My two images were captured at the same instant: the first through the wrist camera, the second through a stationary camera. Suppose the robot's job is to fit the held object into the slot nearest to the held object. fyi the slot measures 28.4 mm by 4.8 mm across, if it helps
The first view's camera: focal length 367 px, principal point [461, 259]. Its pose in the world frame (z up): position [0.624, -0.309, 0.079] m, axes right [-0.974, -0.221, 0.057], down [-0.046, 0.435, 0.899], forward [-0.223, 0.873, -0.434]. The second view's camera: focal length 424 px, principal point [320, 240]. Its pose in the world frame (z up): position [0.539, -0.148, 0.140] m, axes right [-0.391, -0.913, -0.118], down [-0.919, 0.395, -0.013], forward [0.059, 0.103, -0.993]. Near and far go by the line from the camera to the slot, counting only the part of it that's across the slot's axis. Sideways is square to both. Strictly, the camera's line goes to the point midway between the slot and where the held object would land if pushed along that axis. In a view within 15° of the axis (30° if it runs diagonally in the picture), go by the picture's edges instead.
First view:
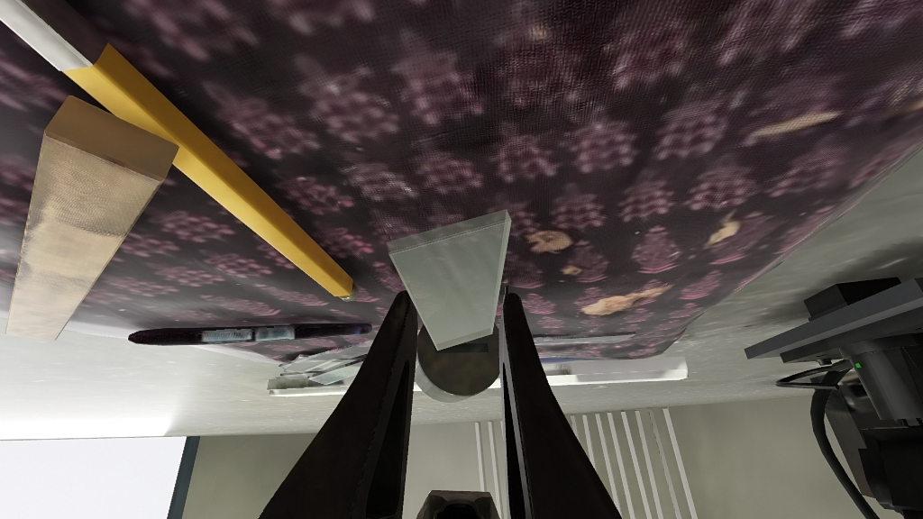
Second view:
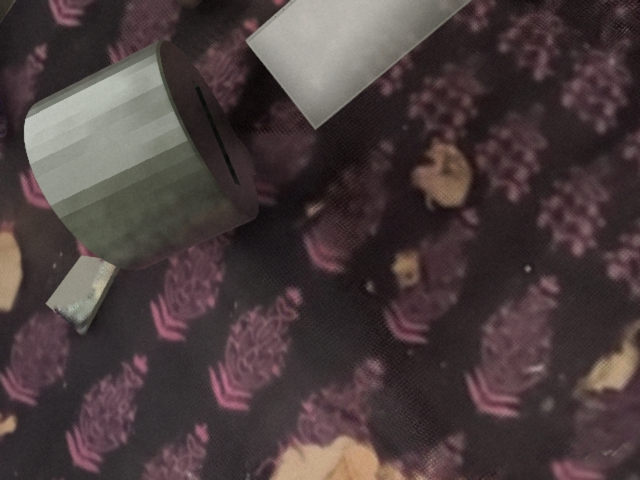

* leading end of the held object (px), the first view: [464, 339]

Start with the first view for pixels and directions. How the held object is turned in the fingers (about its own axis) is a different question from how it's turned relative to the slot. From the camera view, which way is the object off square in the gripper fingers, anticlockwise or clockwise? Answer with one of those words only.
anticlockwise
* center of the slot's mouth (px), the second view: [216, 133]
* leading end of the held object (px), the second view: [281, 86]

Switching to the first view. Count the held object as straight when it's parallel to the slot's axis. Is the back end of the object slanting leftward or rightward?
It slants leftward.
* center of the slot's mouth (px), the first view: [462, 348]
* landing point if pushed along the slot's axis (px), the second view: [210, 120]
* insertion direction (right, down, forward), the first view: [-0.22, 0.44, 0.87]
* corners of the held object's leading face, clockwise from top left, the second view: [245, 40], [315, 129], [315, 130], [247, 43]
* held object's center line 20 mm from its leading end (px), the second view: [344, 32]
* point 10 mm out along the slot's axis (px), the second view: [251, 116]

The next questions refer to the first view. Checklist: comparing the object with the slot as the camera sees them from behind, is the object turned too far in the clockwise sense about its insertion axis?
No
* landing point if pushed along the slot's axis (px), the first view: [455, 348]
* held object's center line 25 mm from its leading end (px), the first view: [462, 325]
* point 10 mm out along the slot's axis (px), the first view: [466, 343]
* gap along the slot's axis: 19.6 mm

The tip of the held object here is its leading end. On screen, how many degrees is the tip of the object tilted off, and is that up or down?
2°, up

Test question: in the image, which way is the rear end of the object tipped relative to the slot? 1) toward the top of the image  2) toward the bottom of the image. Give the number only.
2
